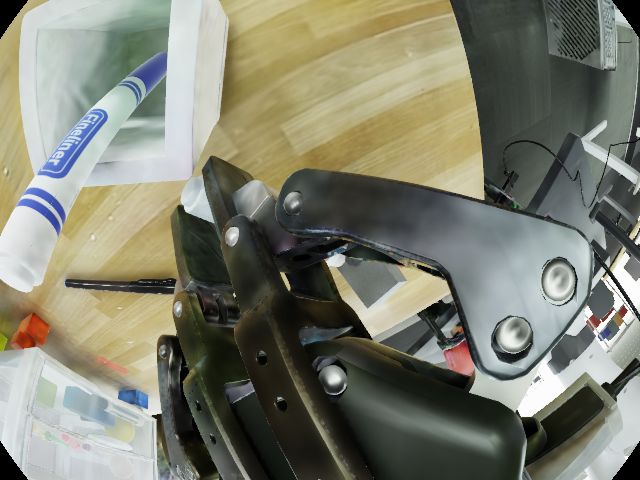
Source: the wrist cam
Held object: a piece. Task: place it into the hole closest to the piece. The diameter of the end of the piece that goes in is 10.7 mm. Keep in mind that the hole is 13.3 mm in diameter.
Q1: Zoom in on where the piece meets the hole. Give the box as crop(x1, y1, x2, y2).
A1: crop(310, 200, 410, 300)
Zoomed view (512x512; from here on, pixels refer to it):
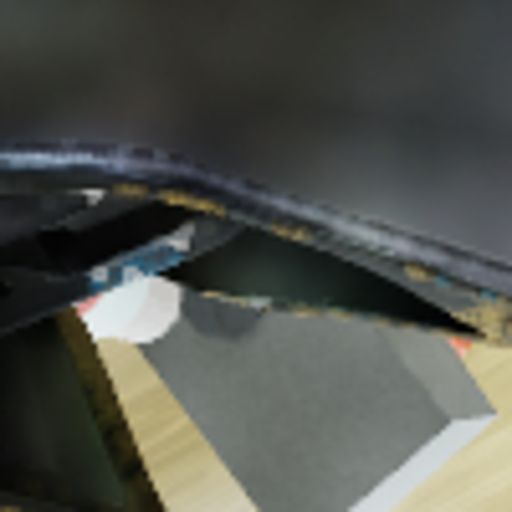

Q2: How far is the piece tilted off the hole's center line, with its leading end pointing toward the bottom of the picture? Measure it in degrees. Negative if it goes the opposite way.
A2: 9

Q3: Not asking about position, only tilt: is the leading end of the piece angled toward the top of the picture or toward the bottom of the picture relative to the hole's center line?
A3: Down

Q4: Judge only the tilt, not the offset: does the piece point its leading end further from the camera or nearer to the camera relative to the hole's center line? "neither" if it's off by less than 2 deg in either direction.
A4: Nearer

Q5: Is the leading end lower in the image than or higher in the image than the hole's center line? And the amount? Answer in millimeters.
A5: 3.6 mm lower

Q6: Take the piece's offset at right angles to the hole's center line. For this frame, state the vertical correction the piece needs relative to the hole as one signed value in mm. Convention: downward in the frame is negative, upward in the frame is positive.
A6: +3.6 mm
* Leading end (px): (173,313)
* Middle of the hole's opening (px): (223,293)
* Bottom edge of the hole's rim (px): (217,341)
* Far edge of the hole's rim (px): (180,287)
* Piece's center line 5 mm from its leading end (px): (153,305)
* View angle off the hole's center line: 24 deg
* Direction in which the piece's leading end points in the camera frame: [0.57, 0.29, 0.77]
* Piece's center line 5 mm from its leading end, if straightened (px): (156,311)
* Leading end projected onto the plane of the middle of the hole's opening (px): (218,318)
